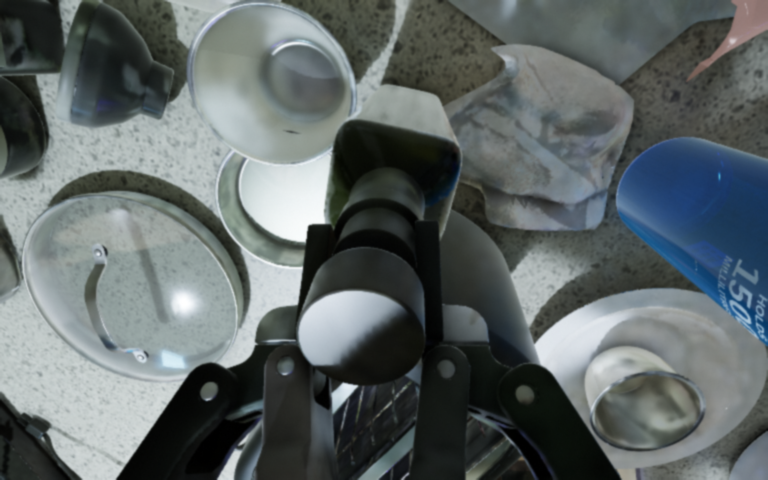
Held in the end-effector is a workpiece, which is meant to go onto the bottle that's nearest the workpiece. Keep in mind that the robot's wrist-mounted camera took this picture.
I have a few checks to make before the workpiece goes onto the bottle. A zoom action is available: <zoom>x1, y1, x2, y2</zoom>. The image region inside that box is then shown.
<zoom>240, 190, 440, 390</zoom>
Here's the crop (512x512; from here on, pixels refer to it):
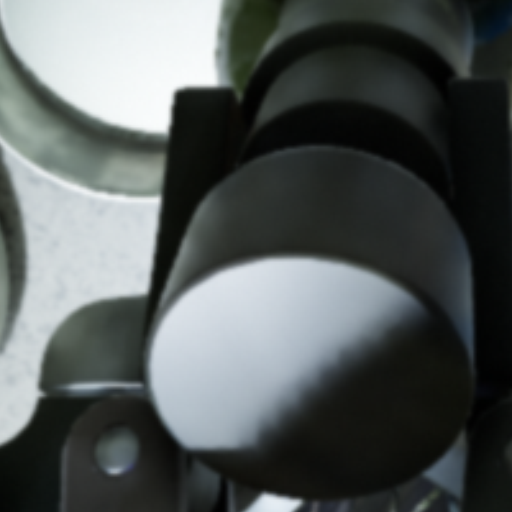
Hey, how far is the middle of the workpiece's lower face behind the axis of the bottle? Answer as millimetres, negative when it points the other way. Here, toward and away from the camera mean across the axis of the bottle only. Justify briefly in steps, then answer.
Leading end at (328, 263), bottle at (341, 202)
Gap along the axis ≈ 7.2 mm
Pushed straight on, it lands at (335, 229)
Its miss has a component of 27.0 px away from the viewer
Scale that way ≈ 7.79 px/mm
Offset = 27.0 / 7.79 = 3.5 mm
Answer: +3.5
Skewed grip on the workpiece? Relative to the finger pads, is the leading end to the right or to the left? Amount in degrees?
0°
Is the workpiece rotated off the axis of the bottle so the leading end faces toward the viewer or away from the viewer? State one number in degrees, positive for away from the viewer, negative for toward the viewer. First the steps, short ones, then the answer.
Leading end at (328, 263)
10 mm back along its center line: (317, 324)
If it were straight, that would be at (316, 317)
The difference has a component of 6.4 px away from the viewer
At about 8.46 px/mm, that's 6.4 / 8.46 = 0.8 mm
Its back end leans asin(0.8 / 10) = 5° that way, so its leading end points toward the viewer
Answer: -5
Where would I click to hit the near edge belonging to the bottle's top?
(362, 102)
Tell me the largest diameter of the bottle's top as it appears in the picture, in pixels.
222
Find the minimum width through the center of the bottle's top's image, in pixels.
193
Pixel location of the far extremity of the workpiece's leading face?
(305, 367)
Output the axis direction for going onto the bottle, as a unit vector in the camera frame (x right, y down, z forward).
[0.08, -0.41, 0.91]
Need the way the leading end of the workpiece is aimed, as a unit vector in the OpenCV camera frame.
[0.07, -0.49, 0.87]
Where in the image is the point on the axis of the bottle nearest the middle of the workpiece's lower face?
(334, 235)
